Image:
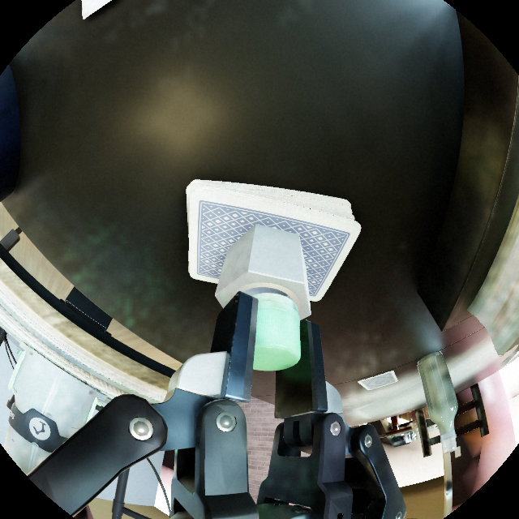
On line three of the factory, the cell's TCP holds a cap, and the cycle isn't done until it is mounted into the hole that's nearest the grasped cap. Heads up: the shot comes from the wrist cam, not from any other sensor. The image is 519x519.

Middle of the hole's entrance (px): [264, 306]
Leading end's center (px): [268, 311]
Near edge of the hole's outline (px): [265, 287]
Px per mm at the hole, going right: 2.2
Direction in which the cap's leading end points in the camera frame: [0.06, -0.65, 0.76]
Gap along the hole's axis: 0.47 cm
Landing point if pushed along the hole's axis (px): [268, 302]

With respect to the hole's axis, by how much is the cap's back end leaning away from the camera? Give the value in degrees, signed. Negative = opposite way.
0

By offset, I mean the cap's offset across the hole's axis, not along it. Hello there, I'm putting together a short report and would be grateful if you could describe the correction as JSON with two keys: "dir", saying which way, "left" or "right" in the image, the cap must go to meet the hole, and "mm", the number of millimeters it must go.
{"dir": "left", "mm": 1.9}

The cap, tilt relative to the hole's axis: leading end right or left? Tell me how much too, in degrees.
Left, 1°

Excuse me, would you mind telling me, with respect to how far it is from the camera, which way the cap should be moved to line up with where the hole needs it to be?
Farther from the camera

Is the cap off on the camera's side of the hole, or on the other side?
the camera's side
